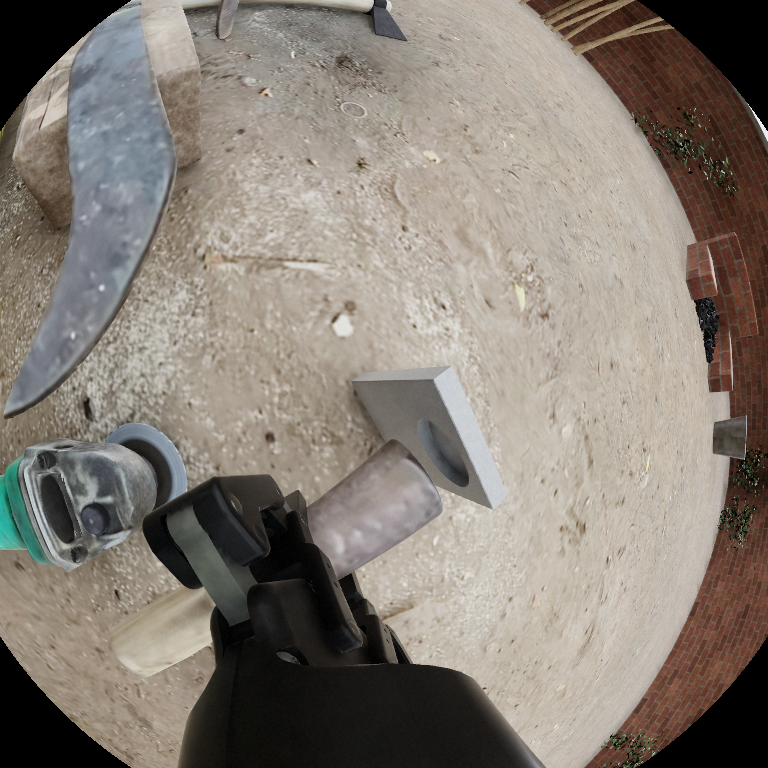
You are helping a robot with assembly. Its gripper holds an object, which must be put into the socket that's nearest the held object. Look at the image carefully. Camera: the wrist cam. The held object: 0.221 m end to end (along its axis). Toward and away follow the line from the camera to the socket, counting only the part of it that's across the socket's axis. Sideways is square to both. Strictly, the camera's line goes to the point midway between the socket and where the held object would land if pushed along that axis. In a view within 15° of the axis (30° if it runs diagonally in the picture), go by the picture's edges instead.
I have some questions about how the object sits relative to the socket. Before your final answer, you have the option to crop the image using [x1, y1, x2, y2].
[180, 328, 620, 768]
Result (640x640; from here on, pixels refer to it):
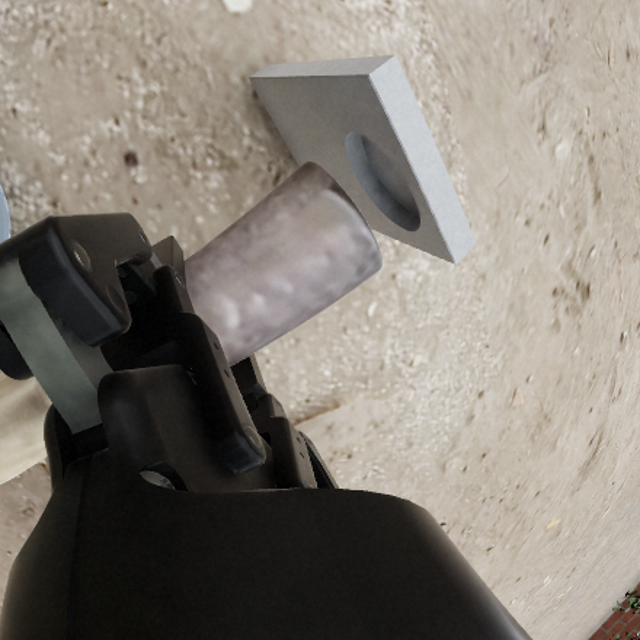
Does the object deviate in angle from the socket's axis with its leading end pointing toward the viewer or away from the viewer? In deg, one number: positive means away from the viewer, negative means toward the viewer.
0
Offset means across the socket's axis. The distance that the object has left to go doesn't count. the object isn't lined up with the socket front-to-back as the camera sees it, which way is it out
forward, toward the camera
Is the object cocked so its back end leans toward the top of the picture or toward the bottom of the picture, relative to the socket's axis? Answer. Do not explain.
up
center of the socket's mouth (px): (381, 183)
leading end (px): (343, 216)
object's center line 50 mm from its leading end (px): (243, 292)
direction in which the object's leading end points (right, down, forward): [0.78, -0.50, 0.38]
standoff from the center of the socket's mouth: 28.2 mm
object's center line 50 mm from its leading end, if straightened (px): (245, 294)
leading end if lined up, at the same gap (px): (335, 222)
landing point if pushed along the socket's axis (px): (391, 175)
